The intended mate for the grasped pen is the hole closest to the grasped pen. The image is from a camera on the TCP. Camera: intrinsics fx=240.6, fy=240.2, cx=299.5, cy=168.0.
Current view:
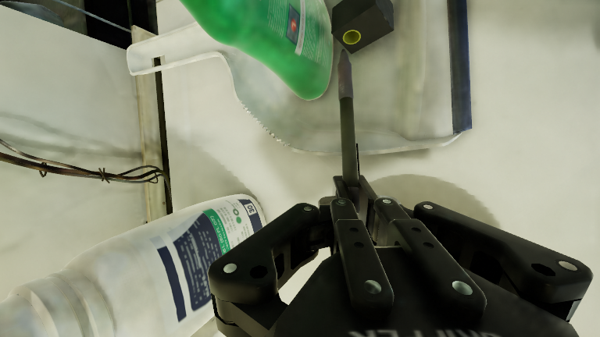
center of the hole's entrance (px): [351, 37]
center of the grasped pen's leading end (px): [343, 50]
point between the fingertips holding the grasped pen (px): [346, 188]
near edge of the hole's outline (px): [351, 31]
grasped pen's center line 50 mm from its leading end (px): [346, 103]
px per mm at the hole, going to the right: 1.2
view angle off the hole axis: 44 degrees
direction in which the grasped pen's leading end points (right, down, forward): [0.02, -0.94, 0.33]
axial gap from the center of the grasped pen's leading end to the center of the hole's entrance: 14.3 mm
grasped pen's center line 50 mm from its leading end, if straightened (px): [342, 104]
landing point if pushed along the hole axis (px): [343, 36]
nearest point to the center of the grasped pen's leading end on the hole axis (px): [351, 51]

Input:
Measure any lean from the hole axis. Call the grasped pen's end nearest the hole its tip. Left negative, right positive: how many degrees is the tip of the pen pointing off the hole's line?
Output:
-4°

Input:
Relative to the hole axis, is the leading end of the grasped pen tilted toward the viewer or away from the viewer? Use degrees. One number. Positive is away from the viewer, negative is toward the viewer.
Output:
1

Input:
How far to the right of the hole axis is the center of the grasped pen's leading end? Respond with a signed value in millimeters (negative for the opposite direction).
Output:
-6.4

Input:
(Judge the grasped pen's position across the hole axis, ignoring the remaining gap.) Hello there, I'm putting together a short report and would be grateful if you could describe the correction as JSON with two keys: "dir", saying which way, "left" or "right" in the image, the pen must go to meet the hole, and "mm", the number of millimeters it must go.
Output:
{"dir": "right", "mm": 6.4}

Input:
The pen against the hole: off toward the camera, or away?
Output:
toward the camera
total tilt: 4 degrees
